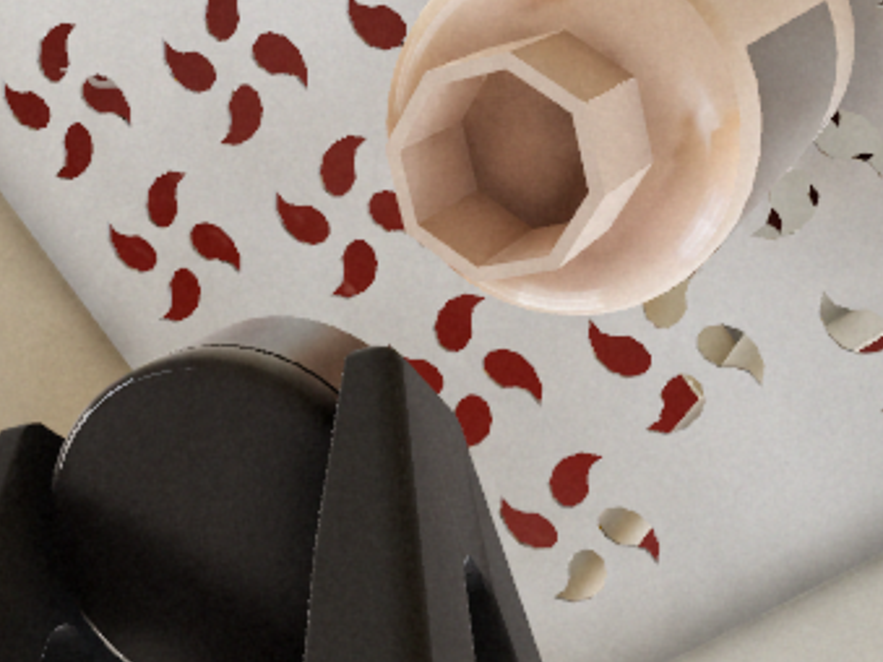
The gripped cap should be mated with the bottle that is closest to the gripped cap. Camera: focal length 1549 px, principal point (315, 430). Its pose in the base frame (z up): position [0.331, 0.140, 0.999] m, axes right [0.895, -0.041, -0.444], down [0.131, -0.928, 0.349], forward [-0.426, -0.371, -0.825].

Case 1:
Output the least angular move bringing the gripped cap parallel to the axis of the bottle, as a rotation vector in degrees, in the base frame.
[7, -8, 0]
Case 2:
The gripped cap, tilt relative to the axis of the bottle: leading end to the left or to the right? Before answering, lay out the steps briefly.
Leading end at (289, 472)
10 mm back along its center line: (245, 507)
If it were straight, that would be at (230, 520)
The difference has a component of 15.2 px to the right
At about 11.62 px/mm, that's 15.2 / 11.62 = 1.3 mm
Its tail end leans asin(1.3 / 10) = 7° that way, so its leading end points to the left
Final answer: Left
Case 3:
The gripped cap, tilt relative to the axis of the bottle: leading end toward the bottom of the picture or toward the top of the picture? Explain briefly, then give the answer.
Leading end at (289, 472)
10 mm back along its center line: (245, 507)
If it were straight, that would be at (230, 520)
The difference has a component of 15.5 px toward the top of the picture
At about 11.66 px/mm, that's 15.5 / 11.66 = 1.3 mm
Its tail end leans asin(1.3 / 10) = 7° that way, so its leading end points toward the bottom of the picture
Final answer: Down
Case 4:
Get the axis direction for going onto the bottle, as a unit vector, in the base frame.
[0.00, 0.00, -1.00]
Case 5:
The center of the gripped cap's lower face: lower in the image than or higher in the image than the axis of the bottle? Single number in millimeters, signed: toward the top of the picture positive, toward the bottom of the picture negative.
-19.5
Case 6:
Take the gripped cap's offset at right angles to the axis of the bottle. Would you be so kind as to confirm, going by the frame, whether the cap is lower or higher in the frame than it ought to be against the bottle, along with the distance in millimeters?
Lower, 19.5 mm
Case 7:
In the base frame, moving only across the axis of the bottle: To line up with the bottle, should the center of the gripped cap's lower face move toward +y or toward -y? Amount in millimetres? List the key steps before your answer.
Move to the right ≈ 5.7 mm, along [1.00, -0.05, 0.00]
Move toward the bottom of the picture ≈ -19.5 mm, along [-0.05, -1.00, 0.00]
y: 5.7 × -0.05 + -19.5 × -1.0 = 19.2 mm
Final answer: +y, 19.2 mm
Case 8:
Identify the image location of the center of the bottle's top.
(491, 171)
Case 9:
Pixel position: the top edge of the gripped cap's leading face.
(295, 315)
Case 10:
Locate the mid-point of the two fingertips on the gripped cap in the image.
(224, 416)
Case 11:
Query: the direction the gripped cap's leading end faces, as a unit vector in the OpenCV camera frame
[0.32, -0.24, 0.92]
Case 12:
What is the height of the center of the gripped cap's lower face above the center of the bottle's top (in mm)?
30.0 mm
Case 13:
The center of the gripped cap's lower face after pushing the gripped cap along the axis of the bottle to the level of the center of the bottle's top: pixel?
(428, 359)
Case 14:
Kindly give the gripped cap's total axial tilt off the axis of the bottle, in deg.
11°
